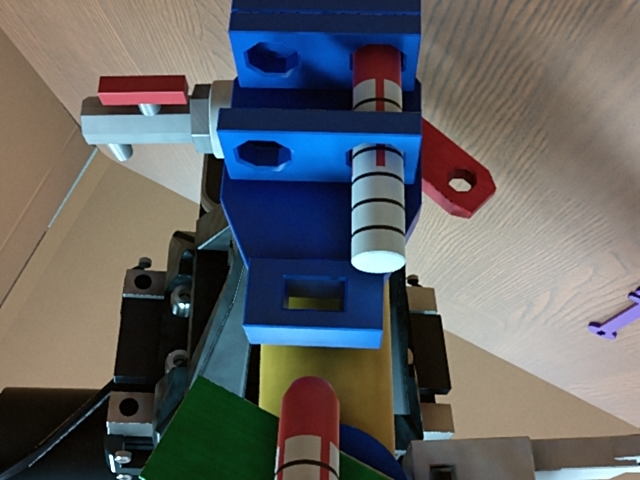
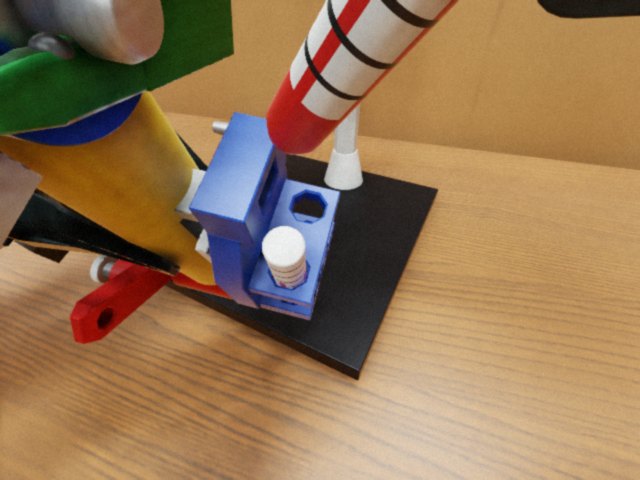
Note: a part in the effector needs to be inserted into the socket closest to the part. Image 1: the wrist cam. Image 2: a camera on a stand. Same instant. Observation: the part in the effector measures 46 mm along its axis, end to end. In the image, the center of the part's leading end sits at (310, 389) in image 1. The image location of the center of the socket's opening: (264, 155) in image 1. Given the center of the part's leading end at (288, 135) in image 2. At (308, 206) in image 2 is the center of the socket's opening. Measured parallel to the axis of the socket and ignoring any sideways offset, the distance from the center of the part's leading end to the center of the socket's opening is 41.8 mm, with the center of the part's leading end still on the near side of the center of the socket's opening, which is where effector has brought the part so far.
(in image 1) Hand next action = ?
Tilt the part's back end 26.8° further from the camera, pivoting on its leading end. Move the part 10.0 mm to the left and 0.6 mm further from the camera. Then slide it straight in.
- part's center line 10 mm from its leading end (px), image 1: (308, 442)
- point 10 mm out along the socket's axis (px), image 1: (260, 205)
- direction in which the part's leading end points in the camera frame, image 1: [0.03, -0.64, 0.77]
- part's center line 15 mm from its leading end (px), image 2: (336, 69)
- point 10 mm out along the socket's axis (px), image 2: (308, 188)
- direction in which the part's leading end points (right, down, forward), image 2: [-0.46, 0.21, 0.86]
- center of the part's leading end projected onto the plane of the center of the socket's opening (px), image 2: (298, 236)
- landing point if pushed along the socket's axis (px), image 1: (319, 157)
